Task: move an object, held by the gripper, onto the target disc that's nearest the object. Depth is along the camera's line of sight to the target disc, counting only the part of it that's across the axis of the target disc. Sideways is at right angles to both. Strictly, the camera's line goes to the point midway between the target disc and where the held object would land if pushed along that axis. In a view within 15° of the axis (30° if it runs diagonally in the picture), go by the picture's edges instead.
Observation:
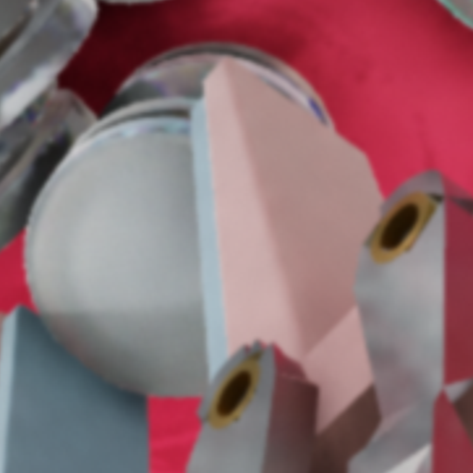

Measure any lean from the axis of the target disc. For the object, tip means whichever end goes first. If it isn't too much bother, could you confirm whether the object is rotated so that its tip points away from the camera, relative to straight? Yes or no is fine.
No
